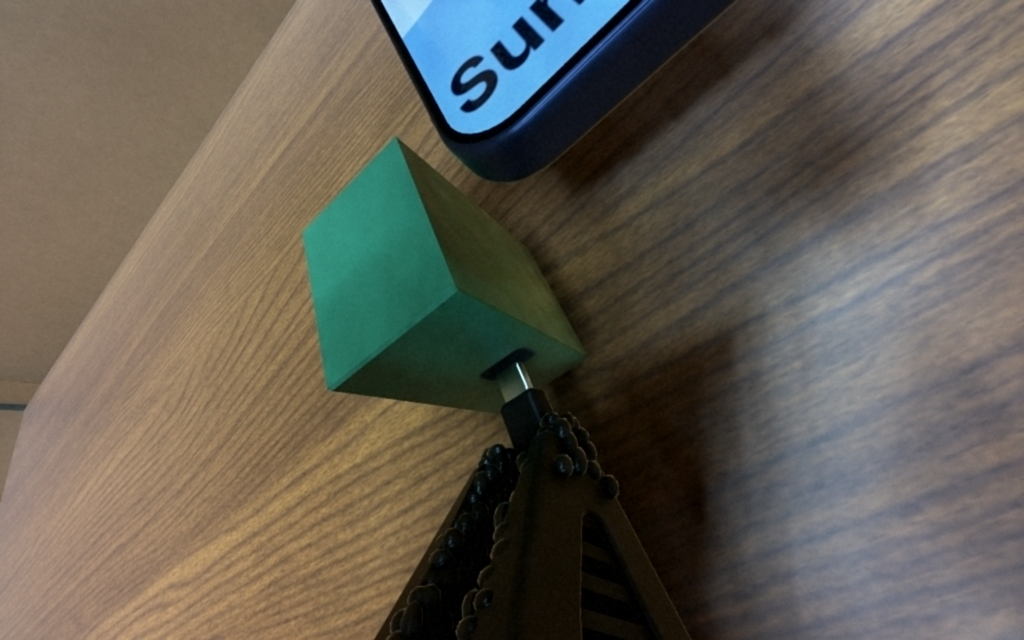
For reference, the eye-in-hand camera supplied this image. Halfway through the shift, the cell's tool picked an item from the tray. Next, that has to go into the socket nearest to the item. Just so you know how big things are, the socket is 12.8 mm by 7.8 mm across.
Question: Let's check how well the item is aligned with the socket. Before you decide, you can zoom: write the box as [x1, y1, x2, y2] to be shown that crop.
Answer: [450, 310, 580, 440]
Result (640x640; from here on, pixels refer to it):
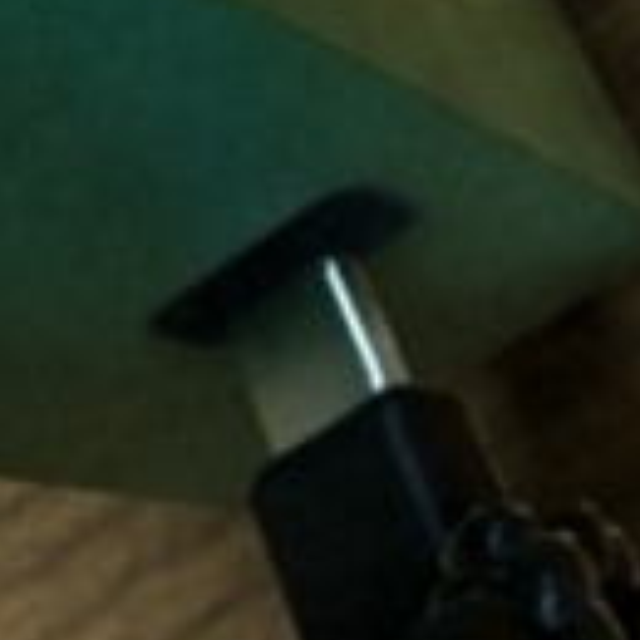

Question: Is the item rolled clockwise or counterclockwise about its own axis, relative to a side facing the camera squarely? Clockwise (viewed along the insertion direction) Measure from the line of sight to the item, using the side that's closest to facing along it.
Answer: Counterclockwise

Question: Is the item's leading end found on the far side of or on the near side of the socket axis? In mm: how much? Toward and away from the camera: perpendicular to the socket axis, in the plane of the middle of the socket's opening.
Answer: 0.3 mm to the far side

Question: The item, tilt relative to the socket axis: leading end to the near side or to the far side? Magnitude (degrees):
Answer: 5 degrees to the near side

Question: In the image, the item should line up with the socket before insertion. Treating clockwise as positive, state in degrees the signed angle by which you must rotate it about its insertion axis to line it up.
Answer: +11°

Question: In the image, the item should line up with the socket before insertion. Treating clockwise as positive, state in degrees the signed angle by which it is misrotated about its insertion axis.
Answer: -11°
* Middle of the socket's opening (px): (283, 269)
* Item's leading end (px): (285, 283)
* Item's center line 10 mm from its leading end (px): (363, 473)
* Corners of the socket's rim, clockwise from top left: (138, 325), (345, 182), (425, 216), (228, 348)
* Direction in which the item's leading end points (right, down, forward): [-0.37, -0.83, 0.42]
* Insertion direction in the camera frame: [-0.37, -0.79, 0.50]

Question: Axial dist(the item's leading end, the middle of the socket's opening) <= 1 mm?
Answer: Yes
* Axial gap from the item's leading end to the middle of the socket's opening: 0.6 mm
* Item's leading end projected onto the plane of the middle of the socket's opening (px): (281, 273)
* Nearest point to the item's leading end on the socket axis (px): (287, 279)
